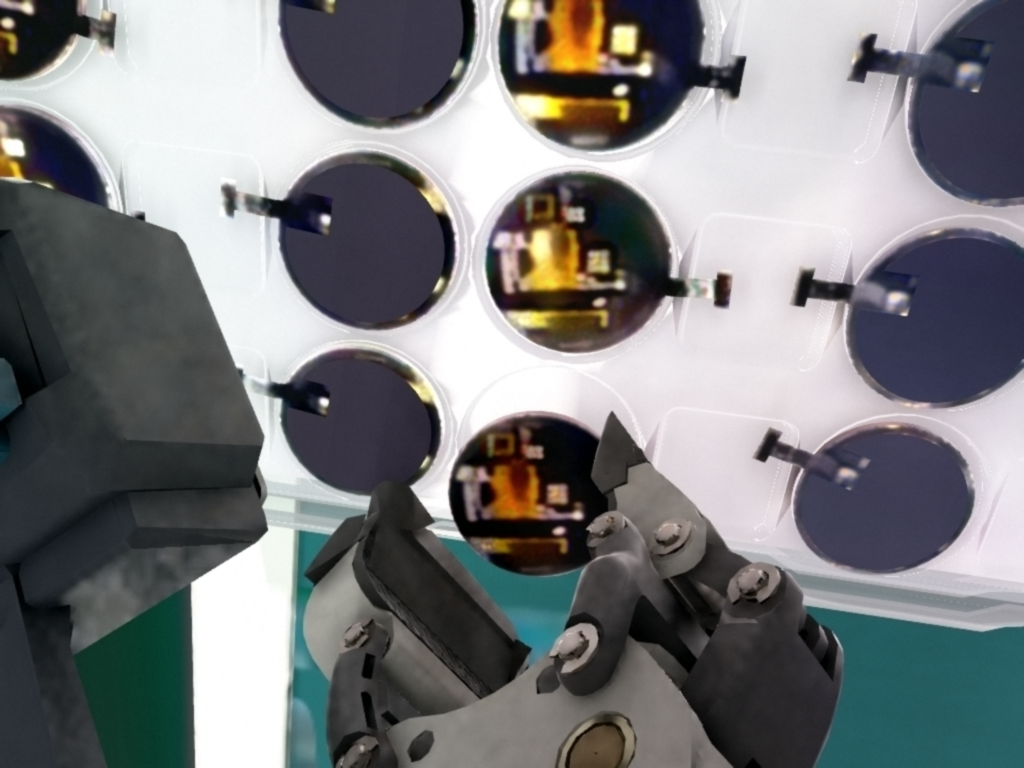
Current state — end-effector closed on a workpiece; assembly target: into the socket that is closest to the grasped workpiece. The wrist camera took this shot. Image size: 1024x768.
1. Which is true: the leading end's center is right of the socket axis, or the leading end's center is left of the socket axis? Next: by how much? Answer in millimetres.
Left, 1.6 mm
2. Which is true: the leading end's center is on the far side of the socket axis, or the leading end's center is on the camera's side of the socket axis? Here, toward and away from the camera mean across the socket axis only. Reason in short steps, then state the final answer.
Leading end at (537,493), socket at (549,451)
Gap along the axis ≈ 13.9 mm
Pushed straight in, it lands at (541,466)
Its miss has a component of 16.2 px away from the camera
Scale that way ≈ 3.24 px/mm
Offset = 16.2 / 3.24 = 5.0 mm
So: Far side
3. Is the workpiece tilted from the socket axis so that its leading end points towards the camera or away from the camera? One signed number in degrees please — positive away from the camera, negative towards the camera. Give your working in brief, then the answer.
Leading end at (537,493)
10 mm back along its center line: (535,511)
If it were straight, that would be at (534,514)
The difference has a component of 3.1 px towards the camera
At about 3.46 px/mm, that's 3.1 / 3.46 = 0.9 mm
Its back end leans asin(0.9 / 10) = 5° that way, so its leading end points away from the camera
So: 5
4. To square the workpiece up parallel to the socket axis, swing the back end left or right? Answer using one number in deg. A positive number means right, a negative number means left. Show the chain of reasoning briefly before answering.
Leading end at (537,493)
10 mm back along its center line: (535,511)
If it were straight, that would be at (534,514)
The difference has a component of 0.3 px right
At about 4.08 px/mm, that's 0.3 / 4.08 = 0.1 mm
Its back end leans asin(0.1 / 10) = 1° that way, so its leading end points left
So: -1
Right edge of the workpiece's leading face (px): (626,506)
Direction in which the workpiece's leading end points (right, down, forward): [0.09, -0.32, 0.94]
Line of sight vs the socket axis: 29 degrees
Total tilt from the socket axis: 5 degrees
